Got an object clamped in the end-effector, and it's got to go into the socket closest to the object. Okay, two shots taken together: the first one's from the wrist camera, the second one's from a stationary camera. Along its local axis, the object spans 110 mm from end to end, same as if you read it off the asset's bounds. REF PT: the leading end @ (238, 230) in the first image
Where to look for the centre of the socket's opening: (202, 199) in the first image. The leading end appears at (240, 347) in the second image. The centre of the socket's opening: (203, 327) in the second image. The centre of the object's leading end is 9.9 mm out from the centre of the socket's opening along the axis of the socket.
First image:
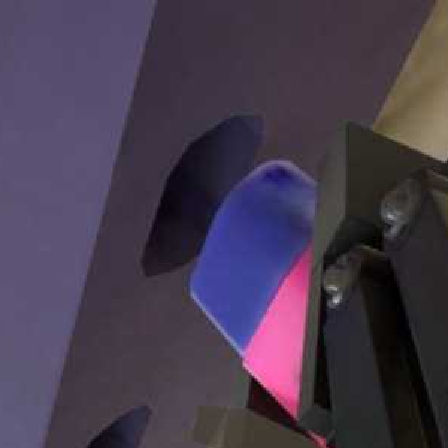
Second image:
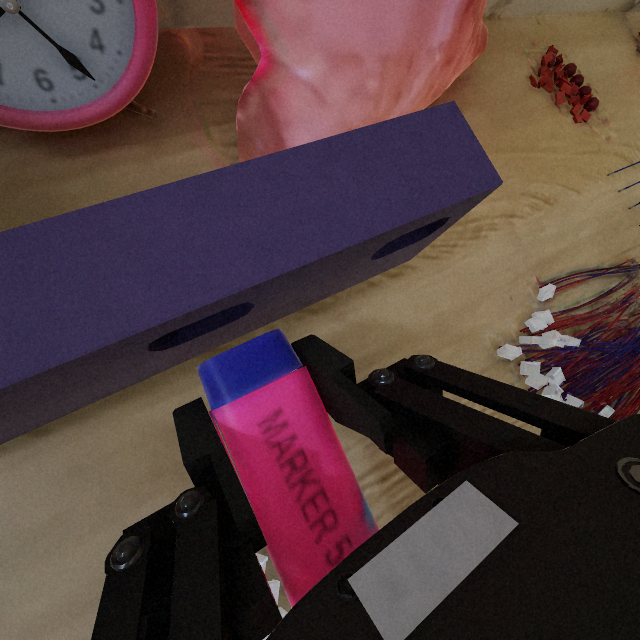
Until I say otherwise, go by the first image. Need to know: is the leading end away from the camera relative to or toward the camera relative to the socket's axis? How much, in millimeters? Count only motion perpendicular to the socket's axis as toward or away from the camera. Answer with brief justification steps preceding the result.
The first image: leading end at (238, 230), socket at (202, 199)
The second image: leading end at (240, 347), socket at (203, 327)
Let g be the gap along the axis, d the offset away from the first image's camera, and s the offset downward in the first image
s ≈ -0.4 mm
In the first image it looks 5.8 mm out along the axis: 0.91 g + 0.42 d = 5.8
In the second image it looks 5.9 mm across the axis (right is positive): -0.72 d - 0.69 s = 5.9
Solving: g = 10.0 mm, d = -7.8 mm
Answer: Toward, 7.8 mm
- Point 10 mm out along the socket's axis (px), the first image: (251, 248)
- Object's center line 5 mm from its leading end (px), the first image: (265, 257)
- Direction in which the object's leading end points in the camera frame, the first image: [-0.68, -0.66, 0.32]
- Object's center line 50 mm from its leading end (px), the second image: (328, 533)
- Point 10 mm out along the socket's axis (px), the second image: (219, 360)
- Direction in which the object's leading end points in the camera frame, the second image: [-0.45, -0.89, 0.10]
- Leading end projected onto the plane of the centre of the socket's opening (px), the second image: (224, 313)
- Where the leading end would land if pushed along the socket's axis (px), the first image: (186, 179)
